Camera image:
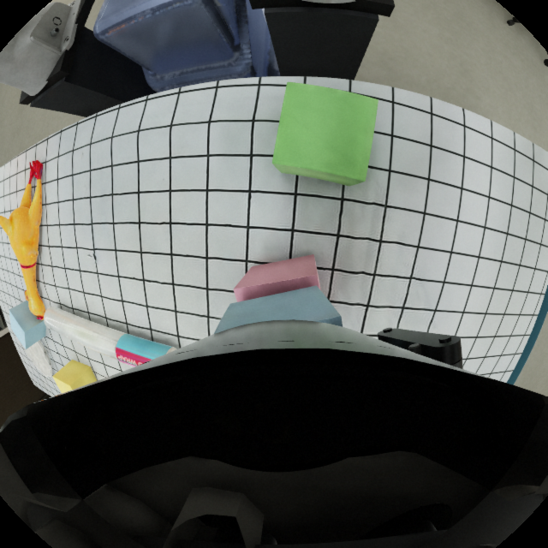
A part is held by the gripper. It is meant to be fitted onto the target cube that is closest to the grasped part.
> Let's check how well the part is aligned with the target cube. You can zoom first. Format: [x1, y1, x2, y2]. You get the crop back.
[190, 240, 370, 420]
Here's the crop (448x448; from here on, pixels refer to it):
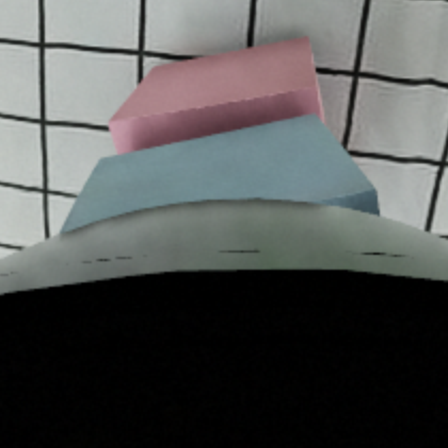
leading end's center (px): (228, 235)
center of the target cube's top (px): (230, 198)
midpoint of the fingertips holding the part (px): (235, 296)
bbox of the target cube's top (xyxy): [105, 85, 347, 289]
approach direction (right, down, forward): [0.13, -0.31, 0.94]
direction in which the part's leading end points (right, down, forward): [-0.01, -0.18, 0.98]
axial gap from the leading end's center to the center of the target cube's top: 12.8 mm
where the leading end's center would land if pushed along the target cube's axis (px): (232, 216)
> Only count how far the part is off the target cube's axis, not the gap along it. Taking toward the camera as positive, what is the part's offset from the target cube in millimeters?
-7.2 mm
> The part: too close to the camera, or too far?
Too far
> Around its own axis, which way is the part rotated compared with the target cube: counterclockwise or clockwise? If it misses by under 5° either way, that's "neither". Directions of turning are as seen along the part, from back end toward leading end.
neither
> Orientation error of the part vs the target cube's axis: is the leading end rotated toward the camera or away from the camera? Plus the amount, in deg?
away, 9°
